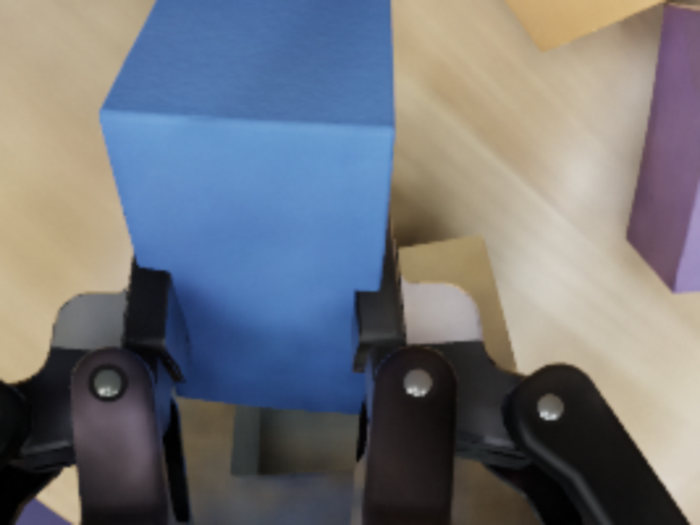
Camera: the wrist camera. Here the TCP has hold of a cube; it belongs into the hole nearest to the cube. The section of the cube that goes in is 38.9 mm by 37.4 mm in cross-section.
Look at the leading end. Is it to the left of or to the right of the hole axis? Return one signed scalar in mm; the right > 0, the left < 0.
-6.2

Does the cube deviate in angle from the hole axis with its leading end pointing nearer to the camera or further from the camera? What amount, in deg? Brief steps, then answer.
If it were straight, the cube would be seen about 38° from end-on
It's seen about 33° from end-on
Its tail end leans 38 - 33 = 5° nearer to the camera, so its leading end points further from the camera
Answer: 5° further

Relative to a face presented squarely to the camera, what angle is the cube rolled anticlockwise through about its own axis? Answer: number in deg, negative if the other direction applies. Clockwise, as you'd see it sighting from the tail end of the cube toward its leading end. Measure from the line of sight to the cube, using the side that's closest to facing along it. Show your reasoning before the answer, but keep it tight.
Across its leading end, its midline runs from [194, 323] to [366, 336]
Square to the camera, that would run from [192, 335] to [365, 324]
So it's rolled about 10° clockwise
Answer: -10

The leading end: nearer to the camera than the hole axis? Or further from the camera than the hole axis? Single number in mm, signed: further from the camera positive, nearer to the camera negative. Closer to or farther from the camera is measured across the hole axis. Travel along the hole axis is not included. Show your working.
Leading end at [279, 331], hole at [328, 386]
Gap along the axis ≈ 17.5 mm
Pushed straight in, it lands at [294, 373]
Its miss has a component of 21.6 px further from the camera
Scale that way ≈ 3.52 px/mm
Offset = 21.6 / 3.52 = 6.1 mm
Answer: 6.1

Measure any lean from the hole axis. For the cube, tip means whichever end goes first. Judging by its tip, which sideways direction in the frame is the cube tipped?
Left

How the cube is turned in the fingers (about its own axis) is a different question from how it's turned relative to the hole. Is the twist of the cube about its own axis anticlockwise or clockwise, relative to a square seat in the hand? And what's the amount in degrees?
7° clockwise

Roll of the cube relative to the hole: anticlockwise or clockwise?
Clockwise

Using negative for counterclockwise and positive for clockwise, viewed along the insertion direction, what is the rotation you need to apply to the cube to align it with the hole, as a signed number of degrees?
-6°

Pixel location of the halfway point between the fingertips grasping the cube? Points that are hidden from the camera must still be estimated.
[266, 166]

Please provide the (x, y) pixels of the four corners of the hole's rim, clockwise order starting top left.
[241, 320], [412, 299], [433, 458], [229, 477]

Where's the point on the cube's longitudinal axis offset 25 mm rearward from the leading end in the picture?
[274, 259]

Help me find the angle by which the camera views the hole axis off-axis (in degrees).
33

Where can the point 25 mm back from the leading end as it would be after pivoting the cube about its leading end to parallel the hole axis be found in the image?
[252, 255]
